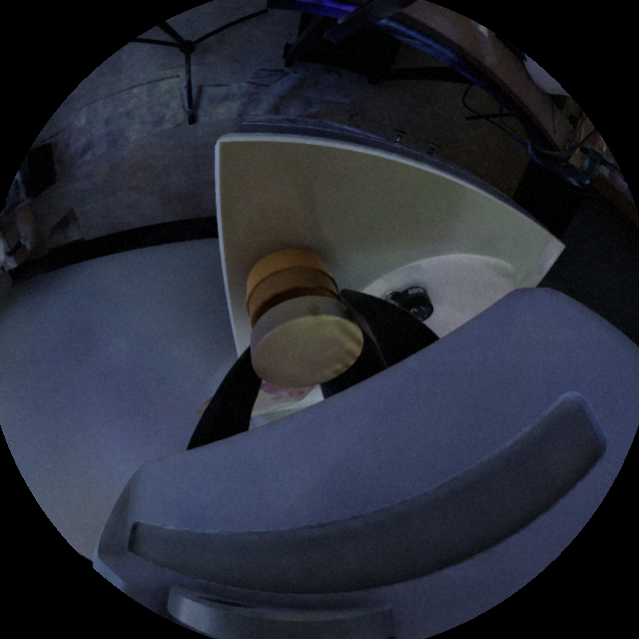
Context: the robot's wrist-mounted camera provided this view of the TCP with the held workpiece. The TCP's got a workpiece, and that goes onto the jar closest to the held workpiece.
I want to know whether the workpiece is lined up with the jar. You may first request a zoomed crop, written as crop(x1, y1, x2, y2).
crop(220, 230, 390, 400)
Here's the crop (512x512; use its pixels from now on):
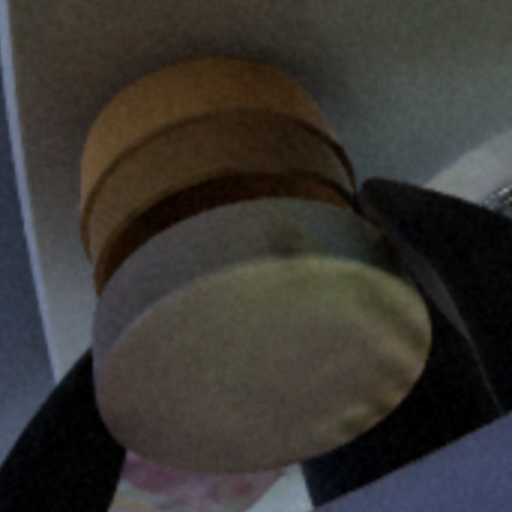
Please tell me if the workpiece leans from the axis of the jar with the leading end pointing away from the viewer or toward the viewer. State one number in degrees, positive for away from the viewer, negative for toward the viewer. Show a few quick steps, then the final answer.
If it were straight, the workpiece would be seen about 58° from end-on
It's seen about 50° from end-on
Its tail end leans 58 - 50 = 8° toward the viewer, so its leading end points away from the viewer
Final answer: 8
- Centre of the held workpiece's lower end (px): [253, 326]
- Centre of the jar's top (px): [234, 269]
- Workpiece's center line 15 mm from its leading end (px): [268, 378]
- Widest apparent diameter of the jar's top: 281 px
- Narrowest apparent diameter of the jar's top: 174 px
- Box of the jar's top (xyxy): [95, 166, 368, 347]
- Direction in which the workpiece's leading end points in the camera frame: [-0.25, -0.68, 0.69]
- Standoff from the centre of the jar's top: 14.8 mm
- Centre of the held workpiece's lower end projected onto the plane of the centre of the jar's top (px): [239, 275]
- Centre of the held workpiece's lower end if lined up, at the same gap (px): [248, 321]
